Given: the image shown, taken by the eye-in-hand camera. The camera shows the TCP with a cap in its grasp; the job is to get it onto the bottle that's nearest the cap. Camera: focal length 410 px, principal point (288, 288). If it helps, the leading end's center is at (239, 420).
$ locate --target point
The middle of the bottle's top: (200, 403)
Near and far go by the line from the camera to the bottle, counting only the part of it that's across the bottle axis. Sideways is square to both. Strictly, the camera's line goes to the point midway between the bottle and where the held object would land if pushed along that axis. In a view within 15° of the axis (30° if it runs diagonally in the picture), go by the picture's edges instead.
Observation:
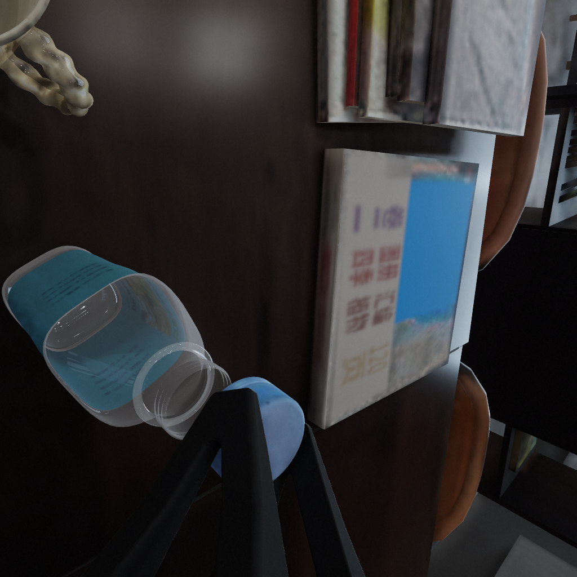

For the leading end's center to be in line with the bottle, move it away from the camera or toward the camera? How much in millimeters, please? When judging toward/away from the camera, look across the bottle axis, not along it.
Toward, 5.3 mm

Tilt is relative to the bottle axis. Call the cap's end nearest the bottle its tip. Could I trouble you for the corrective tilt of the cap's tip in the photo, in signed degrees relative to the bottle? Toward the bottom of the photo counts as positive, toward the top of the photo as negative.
+4°

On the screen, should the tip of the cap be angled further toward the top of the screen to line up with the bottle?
No

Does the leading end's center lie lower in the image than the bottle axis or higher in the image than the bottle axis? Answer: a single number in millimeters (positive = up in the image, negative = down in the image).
3.2
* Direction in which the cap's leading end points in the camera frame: [-0.65, -0.27, 0.71]
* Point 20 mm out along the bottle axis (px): (235, 431)
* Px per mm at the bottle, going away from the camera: 2.2
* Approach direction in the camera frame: [-0.68, -0.22, 0.70]
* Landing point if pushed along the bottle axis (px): (215, 402)
